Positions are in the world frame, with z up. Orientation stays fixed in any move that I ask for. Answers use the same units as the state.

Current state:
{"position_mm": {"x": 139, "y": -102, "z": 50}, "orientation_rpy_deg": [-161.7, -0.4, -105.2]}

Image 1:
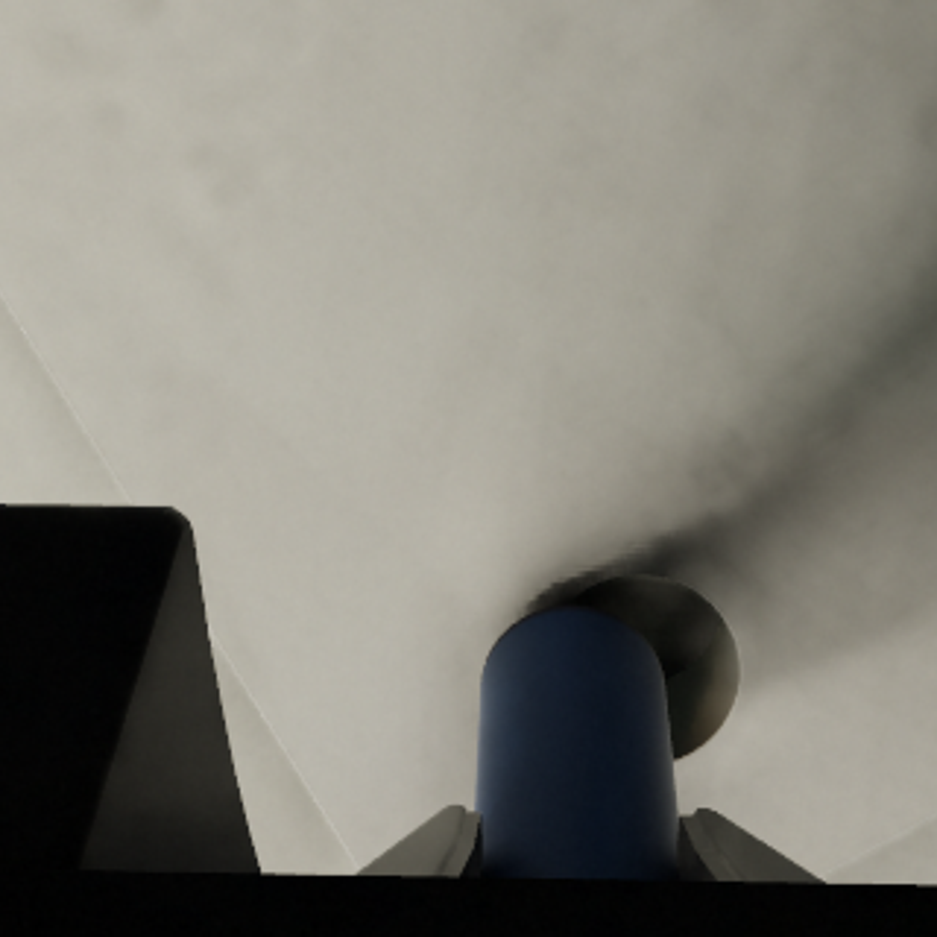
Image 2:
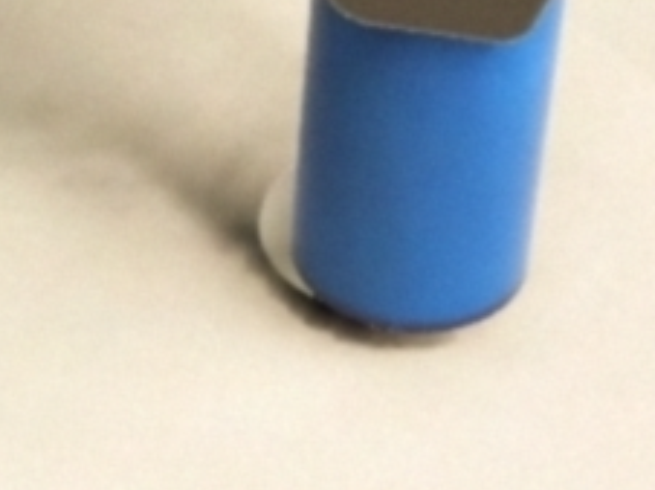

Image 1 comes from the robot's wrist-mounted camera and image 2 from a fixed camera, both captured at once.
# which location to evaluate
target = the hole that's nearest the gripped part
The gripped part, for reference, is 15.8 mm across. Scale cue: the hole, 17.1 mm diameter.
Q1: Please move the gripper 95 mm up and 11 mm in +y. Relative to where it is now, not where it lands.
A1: {"x": 0, "y": 11, "z": 95}

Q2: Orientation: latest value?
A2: [-161.7, -0.4, -105.2]
